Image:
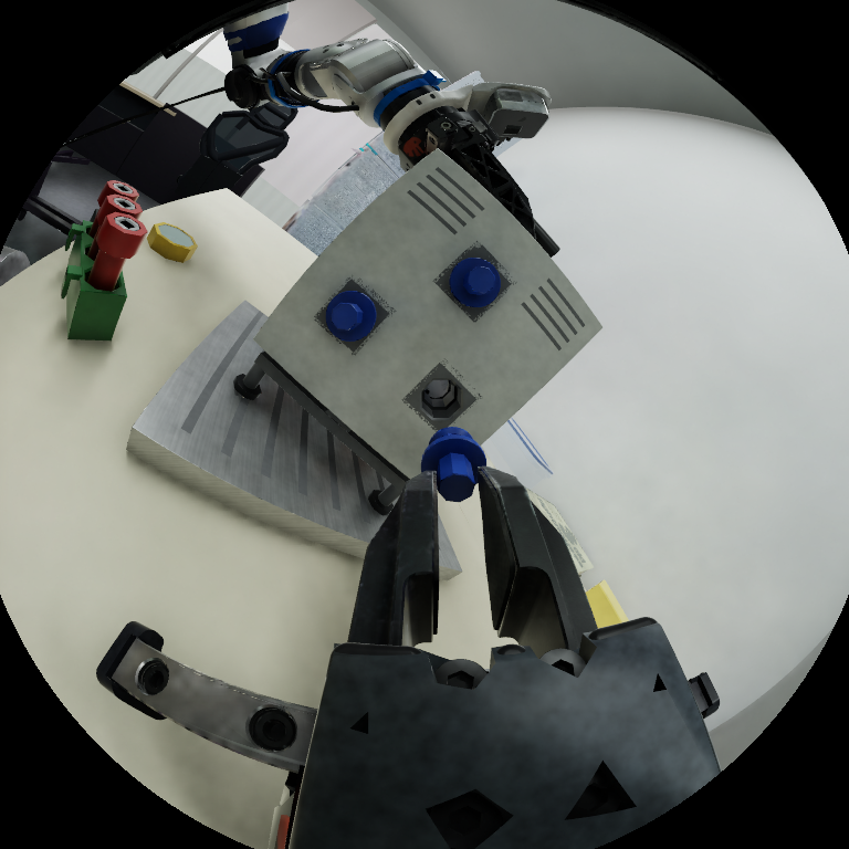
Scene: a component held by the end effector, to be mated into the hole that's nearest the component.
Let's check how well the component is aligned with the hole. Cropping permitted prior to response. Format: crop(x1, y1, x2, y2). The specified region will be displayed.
crop(360, 330, 520, 490)
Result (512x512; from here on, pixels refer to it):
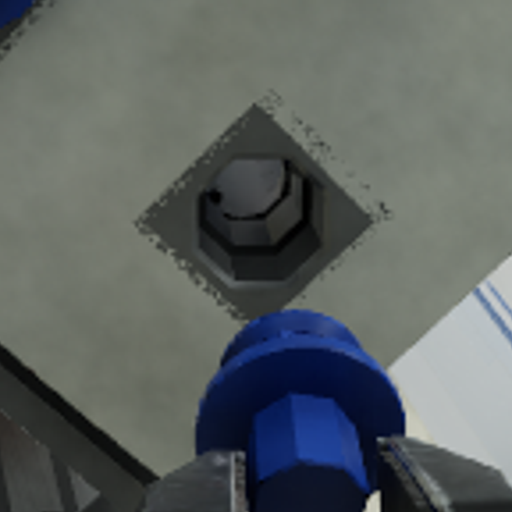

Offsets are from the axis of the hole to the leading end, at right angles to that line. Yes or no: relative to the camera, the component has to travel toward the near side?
Yes

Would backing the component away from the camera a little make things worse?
Yes

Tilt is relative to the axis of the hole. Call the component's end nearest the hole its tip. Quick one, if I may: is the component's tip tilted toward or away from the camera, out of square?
Toward

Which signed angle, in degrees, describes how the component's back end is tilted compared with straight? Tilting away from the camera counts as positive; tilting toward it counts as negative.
+4°
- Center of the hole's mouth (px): (260, 222)
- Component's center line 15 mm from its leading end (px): (300, 437)
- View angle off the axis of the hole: 16 degrees
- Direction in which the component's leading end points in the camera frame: [0.01, -0.43, 0.90]
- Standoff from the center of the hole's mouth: 32.2 mm
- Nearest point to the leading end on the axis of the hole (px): (283, 296)
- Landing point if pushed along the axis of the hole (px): (268, 283)
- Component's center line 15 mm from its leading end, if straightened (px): (307, 425)
